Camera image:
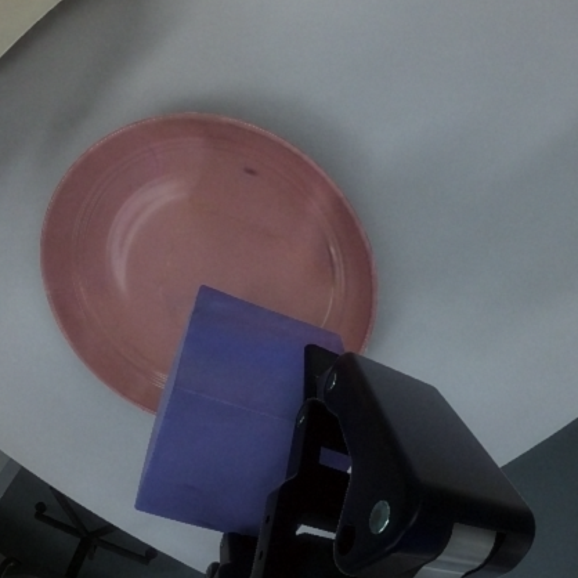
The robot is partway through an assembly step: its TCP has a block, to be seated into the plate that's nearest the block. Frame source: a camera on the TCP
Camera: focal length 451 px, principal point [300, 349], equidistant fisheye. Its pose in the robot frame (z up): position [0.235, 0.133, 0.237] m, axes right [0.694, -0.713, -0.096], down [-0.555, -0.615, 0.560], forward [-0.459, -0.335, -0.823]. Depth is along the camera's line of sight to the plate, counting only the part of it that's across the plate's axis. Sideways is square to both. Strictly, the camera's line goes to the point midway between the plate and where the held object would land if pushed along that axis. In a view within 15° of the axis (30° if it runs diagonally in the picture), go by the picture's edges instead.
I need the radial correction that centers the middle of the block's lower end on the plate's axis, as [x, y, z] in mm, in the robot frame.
[-31.2, 29.1, 0.0]

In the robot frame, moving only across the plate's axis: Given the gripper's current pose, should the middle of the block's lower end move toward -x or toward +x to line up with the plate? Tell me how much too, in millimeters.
31.2 mm -x

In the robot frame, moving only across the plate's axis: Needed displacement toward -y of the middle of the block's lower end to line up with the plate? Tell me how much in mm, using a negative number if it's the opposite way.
-29.1

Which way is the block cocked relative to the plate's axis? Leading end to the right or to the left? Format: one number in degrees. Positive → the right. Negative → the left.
-8

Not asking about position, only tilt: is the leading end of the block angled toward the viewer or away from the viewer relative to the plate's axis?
away

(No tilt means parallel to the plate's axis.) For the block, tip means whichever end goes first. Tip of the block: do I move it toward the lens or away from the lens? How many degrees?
Toward the lens, 4°

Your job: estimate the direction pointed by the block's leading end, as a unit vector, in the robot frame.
[-0.11, 0.11, -0.99]

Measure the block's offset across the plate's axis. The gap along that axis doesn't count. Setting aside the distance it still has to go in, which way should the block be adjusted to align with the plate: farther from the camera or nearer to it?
Farther
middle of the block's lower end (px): [245, 368]
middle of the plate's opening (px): [192, 299]
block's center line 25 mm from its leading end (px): [242, 408]
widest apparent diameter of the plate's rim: 340 px
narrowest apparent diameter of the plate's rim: 296 px
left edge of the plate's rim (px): [45, 227]
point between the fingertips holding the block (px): [297, 407]
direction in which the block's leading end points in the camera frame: [-0.06, -0.56, 0.83]
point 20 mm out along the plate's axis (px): [180, 317]
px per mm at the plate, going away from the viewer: 1.5
